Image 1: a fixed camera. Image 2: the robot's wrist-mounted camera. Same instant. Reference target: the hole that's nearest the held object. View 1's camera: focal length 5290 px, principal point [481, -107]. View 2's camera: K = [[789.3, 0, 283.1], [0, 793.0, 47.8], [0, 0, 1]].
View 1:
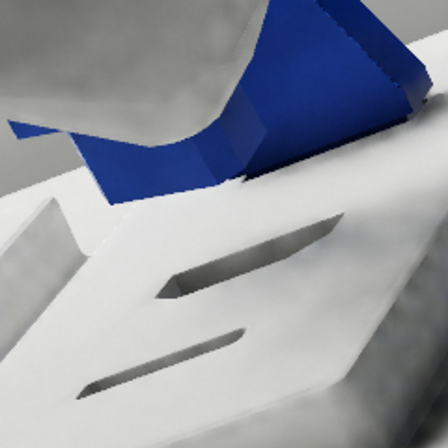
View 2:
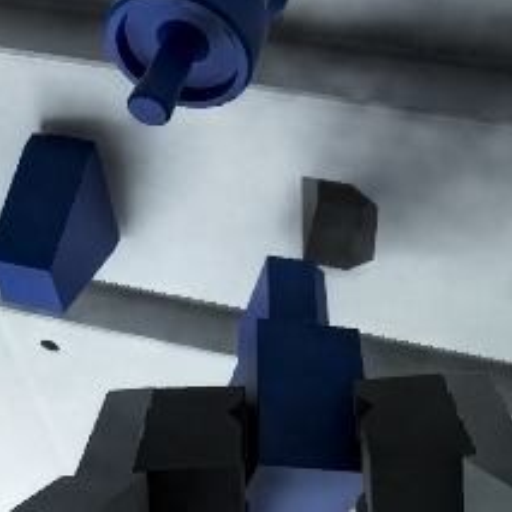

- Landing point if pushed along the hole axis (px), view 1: [219, 255]
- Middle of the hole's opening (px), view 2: [335, 227]
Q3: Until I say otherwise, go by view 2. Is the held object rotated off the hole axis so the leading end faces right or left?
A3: Left
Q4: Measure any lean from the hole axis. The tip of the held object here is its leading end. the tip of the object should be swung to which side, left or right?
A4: right
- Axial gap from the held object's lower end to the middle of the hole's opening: 9.1 mm
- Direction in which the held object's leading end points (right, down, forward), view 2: [-0.04, -0.63, 0.78]
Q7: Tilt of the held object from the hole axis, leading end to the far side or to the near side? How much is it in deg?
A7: Far side, 4°
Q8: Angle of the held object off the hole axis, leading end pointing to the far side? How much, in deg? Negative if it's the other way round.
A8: 4
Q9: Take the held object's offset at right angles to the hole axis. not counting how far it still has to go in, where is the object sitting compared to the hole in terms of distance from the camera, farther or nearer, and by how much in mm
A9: farther, 5.4 mm
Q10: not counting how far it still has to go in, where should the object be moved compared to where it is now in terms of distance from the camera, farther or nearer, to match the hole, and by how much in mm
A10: nearer, 5.4 mm
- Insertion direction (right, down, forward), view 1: [0.40, 0.90, 0.16]
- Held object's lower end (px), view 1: [180, 170]
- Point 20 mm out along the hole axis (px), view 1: [160, 67]
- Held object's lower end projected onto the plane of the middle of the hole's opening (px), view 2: [296, 240]
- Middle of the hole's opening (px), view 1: [247, 258]
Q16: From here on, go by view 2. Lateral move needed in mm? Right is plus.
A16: 4.8 mm
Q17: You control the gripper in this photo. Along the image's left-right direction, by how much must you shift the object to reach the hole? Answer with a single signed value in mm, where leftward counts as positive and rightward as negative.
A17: -4.8 mm
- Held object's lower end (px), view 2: [281, 297]
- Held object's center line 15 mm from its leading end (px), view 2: [286, 409]
